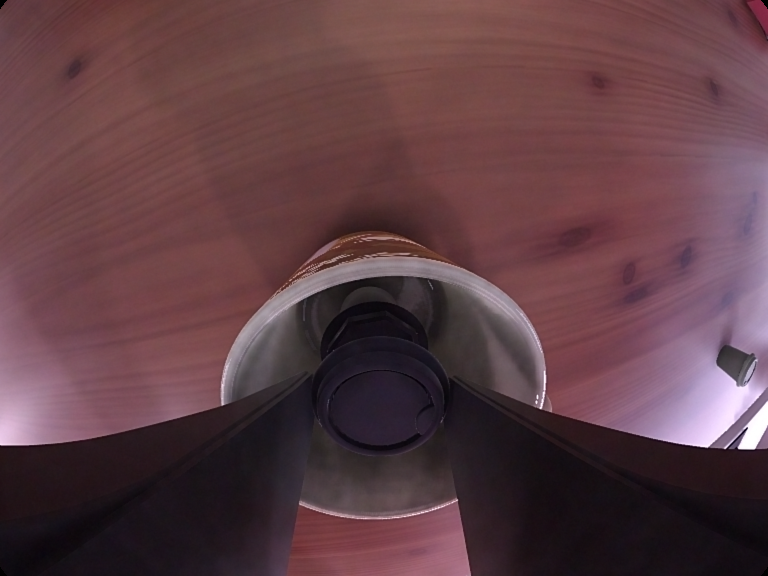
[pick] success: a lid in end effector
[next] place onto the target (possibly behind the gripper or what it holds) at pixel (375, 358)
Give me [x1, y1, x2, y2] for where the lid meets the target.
[260, 260, 490, 490]
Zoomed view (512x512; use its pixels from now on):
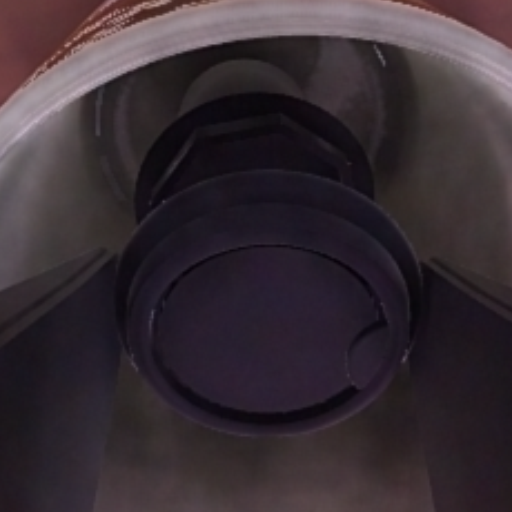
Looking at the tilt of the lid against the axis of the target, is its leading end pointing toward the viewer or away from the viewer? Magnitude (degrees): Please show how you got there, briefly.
Leading end at (267, 305)
10 mm back along its center line: (269, 362)
If it were straight, that would be at (276, 361)
The difference has a component of 0.1 px toward the viewer
At about 6.93 px/mm, that's 0.1 / 6.93 = 0.0 mm
Its rear end leans asin(0.0 / 10) = 0° that way
Answer: 0°
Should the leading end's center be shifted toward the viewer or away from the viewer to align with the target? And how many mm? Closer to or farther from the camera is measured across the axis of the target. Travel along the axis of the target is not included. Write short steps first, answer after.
Leading end at (267, 305), target at (257, 219)
Gap along the axis ≈ 20.8 mm
Pushed straight on, it lands at (255, 217)
Its miss has a component of 2.6 px toward the viewer
Scale that way ≈ 6.07 px/mm
Offset = 2.6 / 6.07 = 0.4 mm
Answer: Away, 0.4 mm
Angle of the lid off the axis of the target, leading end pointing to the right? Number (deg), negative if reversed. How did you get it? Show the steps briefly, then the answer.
Leading end at (267, 305)
10 mm back along its center line: (269, 362)
If it were straight, that would be at (276, 361)
The difference has a component of 6.4 px to the left
At about 9.55 px/mm, that's 6.4 / 9.55 = 0.7 mm
Its rear end leans asin(0.7 / 10) = 4° that way, so its leading end points to the right
Answer: 4
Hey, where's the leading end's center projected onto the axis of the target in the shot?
(269, 308)
